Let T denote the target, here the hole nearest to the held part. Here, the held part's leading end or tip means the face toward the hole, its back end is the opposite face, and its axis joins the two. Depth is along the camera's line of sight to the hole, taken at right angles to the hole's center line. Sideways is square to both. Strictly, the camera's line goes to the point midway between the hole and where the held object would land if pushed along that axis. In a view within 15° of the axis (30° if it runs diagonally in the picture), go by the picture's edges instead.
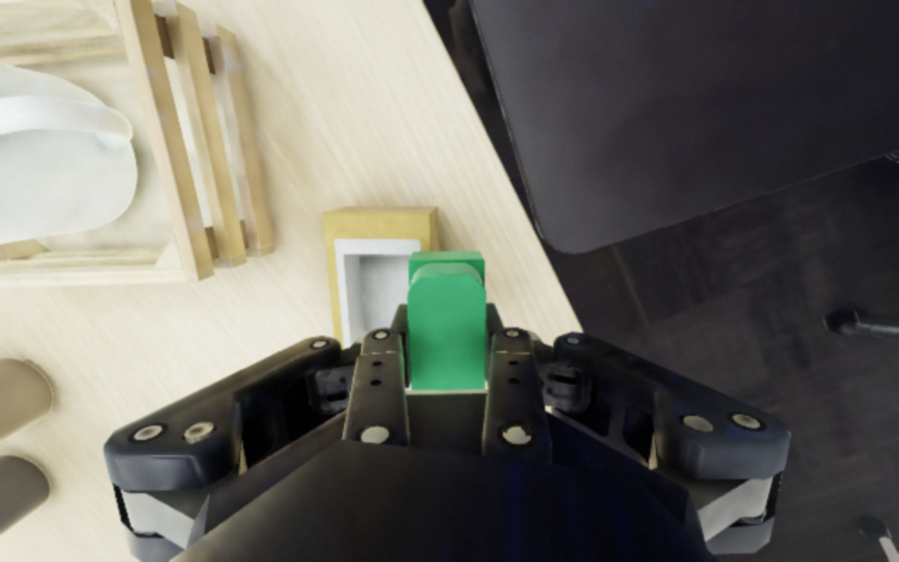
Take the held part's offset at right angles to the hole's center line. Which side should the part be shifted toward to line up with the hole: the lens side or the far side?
the far side

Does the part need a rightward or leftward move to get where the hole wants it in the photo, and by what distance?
Leftward, 28.6 mm

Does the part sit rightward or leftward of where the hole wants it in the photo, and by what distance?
Rightward, 28.6 mm

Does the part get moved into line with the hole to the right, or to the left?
left

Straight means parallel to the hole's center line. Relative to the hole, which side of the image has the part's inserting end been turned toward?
Left

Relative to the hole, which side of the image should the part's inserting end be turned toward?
Right

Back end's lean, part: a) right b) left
a

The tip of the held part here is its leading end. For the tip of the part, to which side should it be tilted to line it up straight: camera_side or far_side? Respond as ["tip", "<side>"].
["tip", "camera_side"]
